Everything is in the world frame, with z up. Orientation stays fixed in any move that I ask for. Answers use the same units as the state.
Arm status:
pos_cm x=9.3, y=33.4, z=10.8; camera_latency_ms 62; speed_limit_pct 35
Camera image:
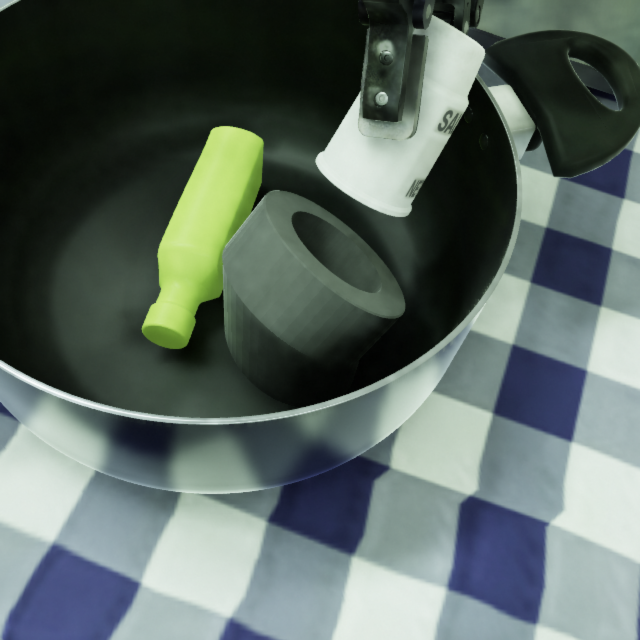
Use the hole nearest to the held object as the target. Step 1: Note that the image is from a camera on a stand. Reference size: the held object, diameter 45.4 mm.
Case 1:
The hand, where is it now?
x=9.3, y=33.4, z=10.8
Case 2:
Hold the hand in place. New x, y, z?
x=9.3, y=33.4, z=10.8
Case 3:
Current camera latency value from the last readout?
62 ms
